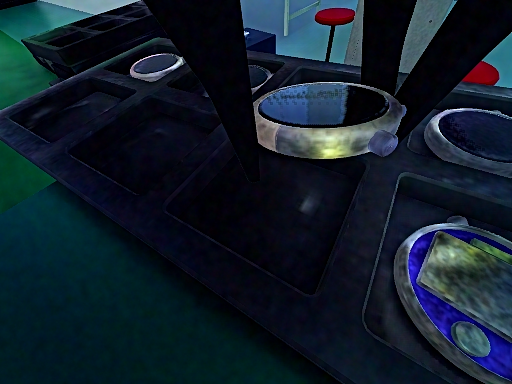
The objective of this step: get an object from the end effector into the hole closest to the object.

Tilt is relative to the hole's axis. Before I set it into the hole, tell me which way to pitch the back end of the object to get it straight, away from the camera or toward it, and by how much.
Toward the camera by 12°
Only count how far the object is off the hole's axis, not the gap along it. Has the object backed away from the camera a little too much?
Yes
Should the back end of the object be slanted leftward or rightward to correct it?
It should be slanted rightward.
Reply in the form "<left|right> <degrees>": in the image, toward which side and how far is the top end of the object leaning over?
left 3
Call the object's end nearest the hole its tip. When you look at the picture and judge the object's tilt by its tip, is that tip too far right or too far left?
The tip is too far right.
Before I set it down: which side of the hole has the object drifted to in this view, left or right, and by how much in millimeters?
Right, 16 millimeters
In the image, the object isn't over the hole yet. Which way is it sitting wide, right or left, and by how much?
Right, 16 mm
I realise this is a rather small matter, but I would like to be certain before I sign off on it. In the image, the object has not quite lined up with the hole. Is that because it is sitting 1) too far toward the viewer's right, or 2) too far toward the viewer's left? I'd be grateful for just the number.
1
